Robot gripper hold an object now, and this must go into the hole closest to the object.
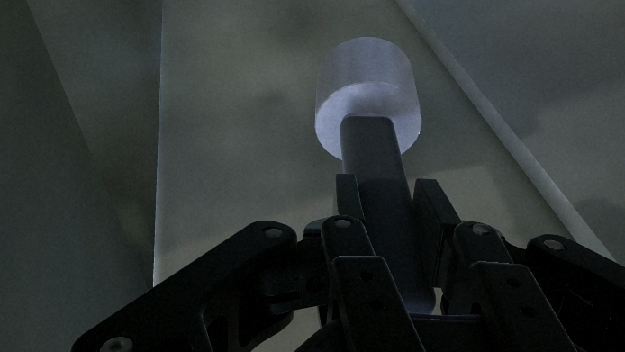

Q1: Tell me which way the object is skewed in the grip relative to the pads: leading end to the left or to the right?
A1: Left
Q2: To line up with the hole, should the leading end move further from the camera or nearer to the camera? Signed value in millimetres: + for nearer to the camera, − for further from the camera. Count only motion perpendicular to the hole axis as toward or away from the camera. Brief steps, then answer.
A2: Leading end at (365, 124), hole at (368, 127)
Gap along the axis ≈ 10.5 mm
Pushed straight in, it lands at (364, 109)
Its miss has a component of 17.4 px nearer to the camera
Scale that way ≈ 1.65 px/mm
Offset = 17.4 / 1.65 = 10.5 mm
Answer: -10.5
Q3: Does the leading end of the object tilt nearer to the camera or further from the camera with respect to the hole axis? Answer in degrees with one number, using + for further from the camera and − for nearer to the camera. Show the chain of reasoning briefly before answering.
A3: Leading end at (365, 124)
50 mm back along its center line: (379, 205)
If it were straight, that would be at (371, 208)
The difference has a component of 1.7 px nearer to the camera
At about 1.72 px/mm, that's 1.7 / 1.72 = 1.0 mm
Its back end leans asin(1.0 / 50) = 1° that way, so its leading end points further from the camera
Answer: 1
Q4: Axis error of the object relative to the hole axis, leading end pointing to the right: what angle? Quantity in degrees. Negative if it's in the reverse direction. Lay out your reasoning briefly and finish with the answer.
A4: Leading end at (365, 124)
50 mm back along its center line: (379, 205)
If it were straight, that would be at (371, 208)
The difference has a component of 8.7 px to the right
At about 2.66 px/mm, that's 8.7 / 2.66 = 3.3 mm
Its back end leans asin(3.3 / 50) = 4° that way, so its leading end points to the left
Answer: -4
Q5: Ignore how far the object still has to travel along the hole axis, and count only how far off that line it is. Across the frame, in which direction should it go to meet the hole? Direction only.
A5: right
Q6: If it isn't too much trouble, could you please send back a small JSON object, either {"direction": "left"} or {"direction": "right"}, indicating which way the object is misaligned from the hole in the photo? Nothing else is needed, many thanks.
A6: {"direction": "left"}
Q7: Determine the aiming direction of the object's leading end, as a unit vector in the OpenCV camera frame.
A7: [-0.04, -0.70, 0.71]
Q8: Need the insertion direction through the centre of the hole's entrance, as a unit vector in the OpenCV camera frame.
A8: [0.02, -0.72, 0.69]
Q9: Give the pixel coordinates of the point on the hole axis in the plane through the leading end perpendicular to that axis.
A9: (369, 141)
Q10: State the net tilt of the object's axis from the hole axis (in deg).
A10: 4 degrees
